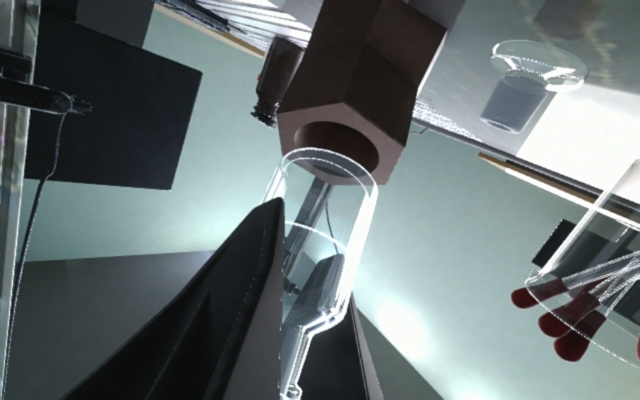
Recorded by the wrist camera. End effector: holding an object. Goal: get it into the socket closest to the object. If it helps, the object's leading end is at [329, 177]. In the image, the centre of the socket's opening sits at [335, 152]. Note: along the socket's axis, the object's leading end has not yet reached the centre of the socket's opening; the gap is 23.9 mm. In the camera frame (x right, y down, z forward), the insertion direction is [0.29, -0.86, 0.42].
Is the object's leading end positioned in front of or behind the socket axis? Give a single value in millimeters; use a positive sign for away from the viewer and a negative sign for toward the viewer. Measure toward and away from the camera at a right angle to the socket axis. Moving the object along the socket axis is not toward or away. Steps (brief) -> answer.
Leading end at [329, 177], socket at [335, 152]
Gap along the axis ≈ 23.9 mm
Pushed straight in, it lands at [343, 135]
Its miss has a component of 18.4 px toward the viewer
Scale that way ≈ 1.23 px/mm
Offset = 18.4 / 1.23 = 15.0 mm
=> -15.0
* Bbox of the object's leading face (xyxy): [283, 145, 377, 203]
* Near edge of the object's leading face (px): [338, 150]
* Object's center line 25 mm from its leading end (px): [310, 229]
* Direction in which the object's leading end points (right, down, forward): [0.31, -0.85, 0.42]
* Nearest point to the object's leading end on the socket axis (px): [322, 191]
